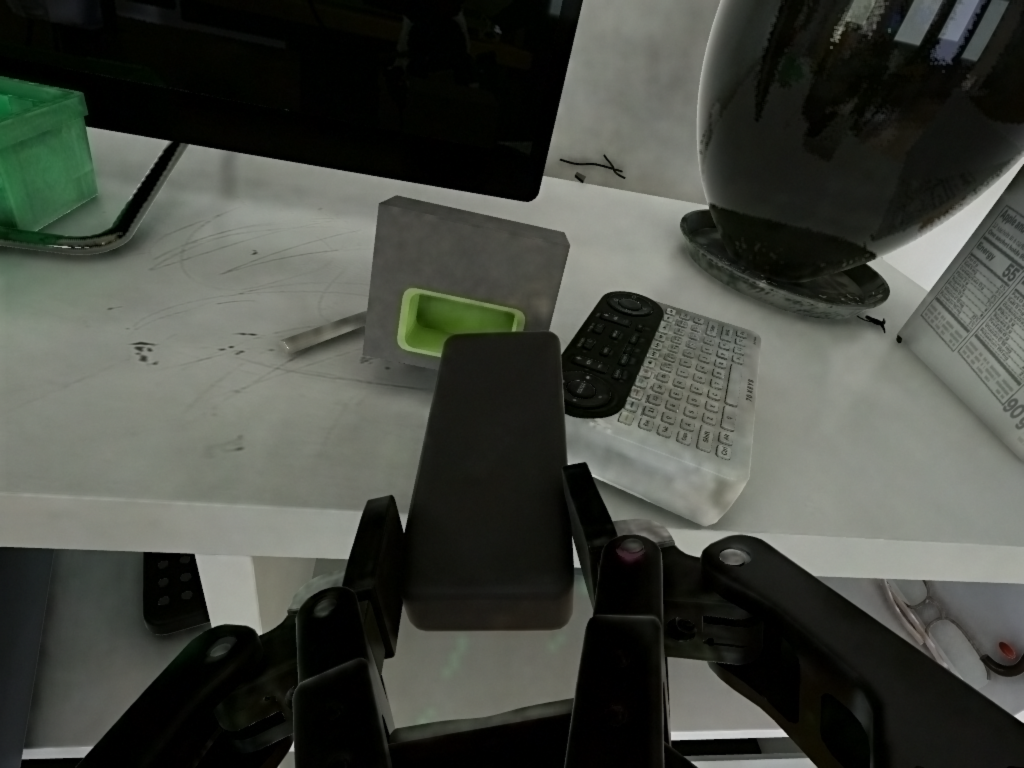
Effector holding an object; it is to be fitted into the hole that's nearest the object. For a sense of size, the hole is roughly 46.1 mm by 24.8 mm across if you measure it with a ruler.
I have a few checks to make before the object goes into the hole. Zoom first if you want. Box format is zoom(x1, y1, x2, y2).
zoom(250, 170, 740, 660)
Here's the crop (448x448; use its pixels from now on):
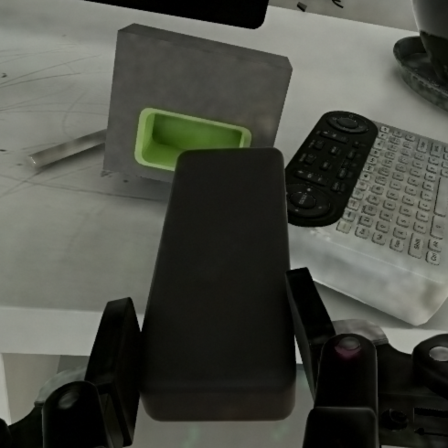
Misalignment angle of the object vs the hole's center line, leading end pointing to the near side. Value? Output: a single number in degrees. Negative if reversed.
17
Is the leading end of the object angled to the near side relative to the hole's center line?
Yes
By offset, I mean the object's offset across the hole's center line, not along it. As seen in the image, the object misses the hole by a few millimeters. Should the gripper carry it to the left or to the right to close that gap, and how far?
To the left, 19 mm
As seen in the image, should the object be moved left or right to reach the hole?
Left
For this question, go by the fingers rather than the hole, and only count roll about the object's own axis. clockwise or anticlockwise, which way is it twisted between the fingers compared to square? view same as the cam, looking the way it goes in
clockwise
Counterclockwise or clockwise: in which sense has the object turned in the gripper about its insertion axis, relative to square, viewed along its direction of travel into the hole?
Clockwise
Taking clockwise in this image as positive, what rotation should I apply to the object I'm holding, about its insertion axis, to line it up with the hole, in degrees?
+15°
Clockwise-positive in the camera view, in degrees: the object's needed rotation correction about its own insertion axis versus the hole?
15°
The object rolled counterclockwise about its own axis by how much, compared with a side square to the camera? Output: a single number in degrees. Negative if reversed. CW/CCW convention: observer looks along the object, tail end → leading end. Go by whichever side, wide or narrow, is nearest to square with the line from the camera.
7
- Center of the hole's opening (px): (192, 146)
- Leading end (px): (232, 166)
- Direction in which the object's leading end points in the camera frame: [0.03, -0.66, 0.75]
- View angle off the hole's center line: 19 degrees
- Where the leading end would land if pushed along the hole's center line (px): (233, 153)
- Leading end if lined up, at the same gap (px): (188, 158)
